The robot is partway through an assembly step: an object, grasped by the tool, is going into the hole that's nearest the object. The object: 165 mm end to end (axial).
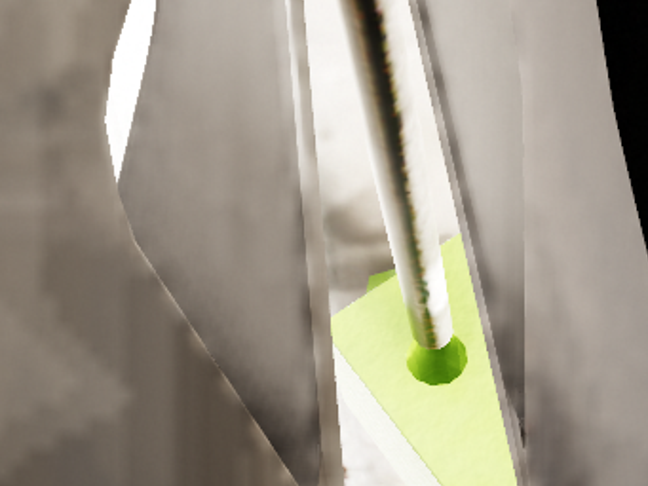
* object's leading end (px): (432, 330)
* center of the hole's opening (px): (436, 357)
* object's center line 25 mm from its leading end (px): (419, 267)
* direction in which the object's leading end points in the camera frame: [0.20, 0.52, 0.83]
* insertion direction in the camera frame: [0.19, 0.60, 0.78]
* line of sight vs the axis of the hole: 27°

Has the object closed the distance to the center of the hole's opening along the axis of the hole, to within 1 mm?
no
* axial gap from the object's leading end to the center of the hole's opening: 3.4 mm
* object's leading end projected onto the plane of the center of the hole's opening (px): (433, 339)
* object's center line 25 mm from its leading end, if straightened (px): (419, 252)

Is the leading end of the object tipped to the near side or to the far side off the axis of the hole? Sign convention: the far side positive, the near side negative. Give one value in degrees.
6

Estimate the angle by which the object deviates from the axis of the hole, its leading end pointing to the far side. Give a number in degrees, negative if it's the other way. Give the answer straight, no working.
6

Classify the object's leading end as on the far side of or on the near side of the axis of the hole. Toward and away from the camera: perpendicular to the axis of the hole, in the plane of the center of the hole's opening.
far side

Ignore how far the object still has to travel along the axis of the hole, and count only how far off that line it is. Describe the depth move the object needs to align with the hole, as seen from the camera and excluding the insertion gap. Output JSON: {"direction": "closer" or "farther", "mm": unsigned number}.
{"direction": "closer", "mm": 3.4}
